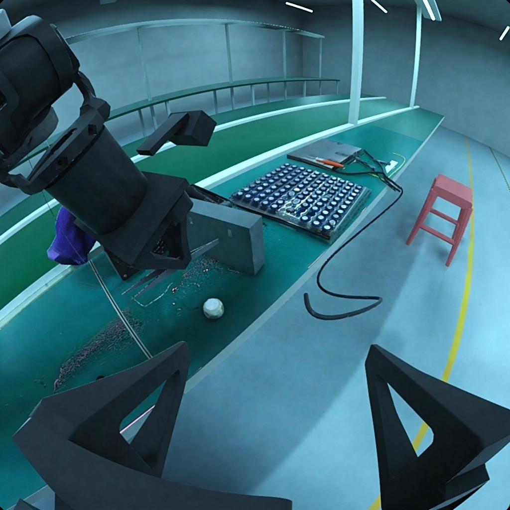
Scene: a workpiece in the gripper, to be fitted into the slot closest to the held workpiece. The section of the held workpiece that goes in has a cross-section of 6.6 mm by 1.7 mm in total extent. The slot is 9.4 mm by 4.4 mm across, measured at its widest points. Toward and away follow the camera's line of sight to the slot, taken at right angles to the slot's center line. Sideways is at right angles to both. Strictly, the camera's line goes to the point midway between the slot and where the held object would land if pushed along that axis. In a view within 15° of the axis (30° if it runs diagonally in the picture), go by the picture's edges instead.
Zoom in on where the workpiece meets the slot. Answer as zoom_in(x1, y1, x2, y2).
zoom_in(170, 200, 270, 300)
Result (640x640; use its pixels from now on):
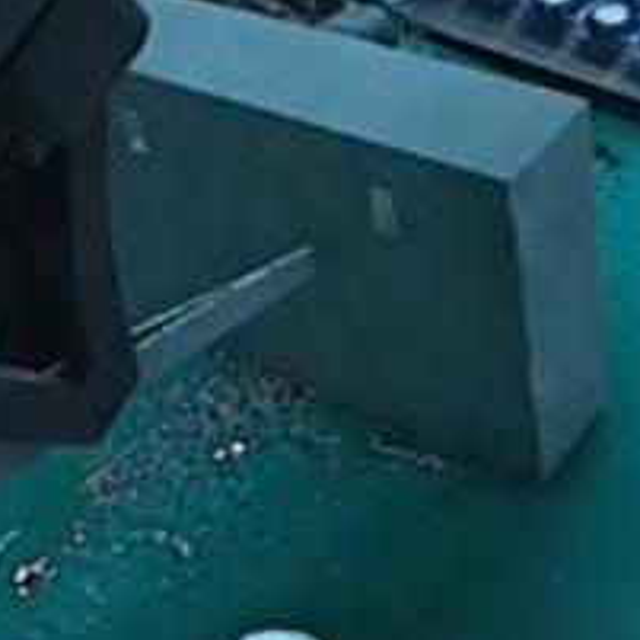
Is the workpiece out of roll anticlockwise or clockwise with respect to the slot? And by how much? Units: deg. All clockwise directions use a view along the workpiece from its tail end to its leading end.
Can't tell exactly from this view: somewhere between 14.0° clockwise and 23.0° anticlockwise. I'd look again from closer, or from another side.
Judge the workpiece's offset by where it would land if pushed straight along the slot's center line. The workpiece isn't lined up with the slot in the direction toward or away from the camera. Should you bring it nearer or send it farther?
Nearer
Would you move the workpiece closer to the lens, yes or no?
Yes
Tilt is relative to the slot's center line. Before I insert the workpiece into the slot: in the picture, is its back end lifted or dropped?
Lifted
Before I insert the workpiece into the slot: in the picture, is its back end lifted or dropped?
Lifted
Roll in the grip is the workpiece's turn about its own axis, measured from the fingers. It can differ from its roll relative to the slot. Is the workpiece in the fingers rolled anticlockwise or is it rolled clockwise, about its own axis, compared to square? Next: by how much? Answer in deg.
Can't tell exactly from this view: probably between 4.0° clockwise and 32.0° anticlockwise. I'd look again from closer, or from another side.
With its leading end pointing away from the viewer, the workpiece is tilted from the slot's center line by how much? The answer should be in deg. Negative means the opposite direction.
11.1
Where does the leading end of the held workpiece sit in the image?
(309, 261)
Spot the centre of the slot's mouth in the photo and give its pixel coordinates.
(382, 210)
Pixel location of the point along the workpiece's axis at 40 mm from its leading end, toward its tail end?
(164, 345)
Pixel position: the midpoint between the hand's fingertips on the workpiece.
(85, 405)
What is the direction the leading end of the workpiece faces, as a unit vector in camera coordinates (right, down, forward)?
[0.52, -0.40, 0.76]
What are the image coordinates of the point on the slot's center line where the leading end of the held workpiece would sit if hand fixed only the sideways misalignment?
(324, 267)
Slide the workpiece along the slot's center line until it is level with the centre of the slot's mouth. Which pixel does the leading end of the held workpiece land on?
(368, 204)
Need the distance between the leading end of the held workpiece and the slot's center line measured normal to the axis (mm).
3 mm
